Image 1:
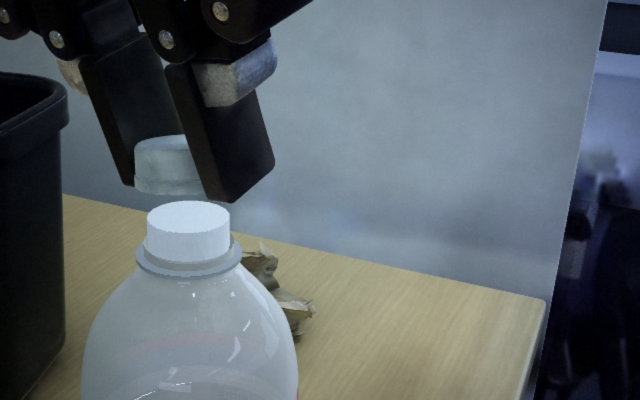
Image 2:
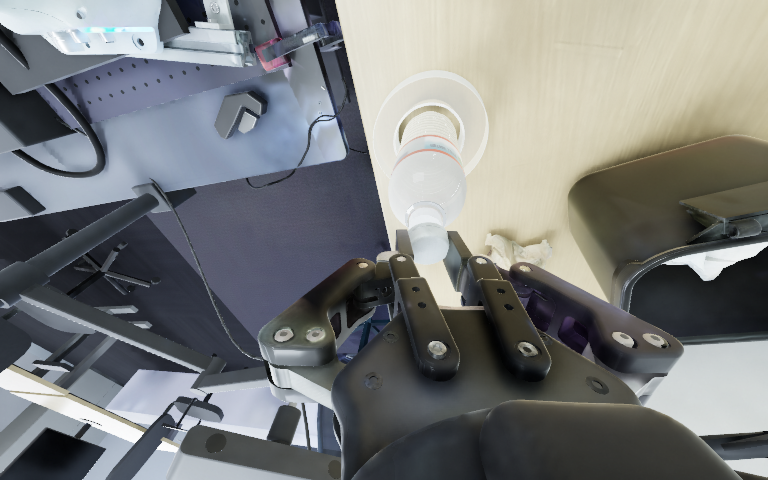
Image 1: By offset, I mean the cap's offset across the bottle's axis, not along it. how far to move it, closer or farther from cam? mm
closer, 1.8 mm
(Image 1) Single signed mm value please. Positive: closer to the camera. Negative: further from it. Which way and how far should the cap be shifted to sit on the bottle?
1.8
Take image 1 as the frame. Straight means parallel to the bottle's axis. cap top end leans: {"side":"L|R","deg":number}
{"side":"L","deg":2}
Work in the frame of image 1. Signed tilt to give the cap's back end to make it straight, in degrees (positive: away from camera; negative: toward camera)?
-9°
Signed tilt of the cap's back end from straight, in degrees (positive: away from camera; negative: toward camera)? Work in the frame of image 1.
+9°
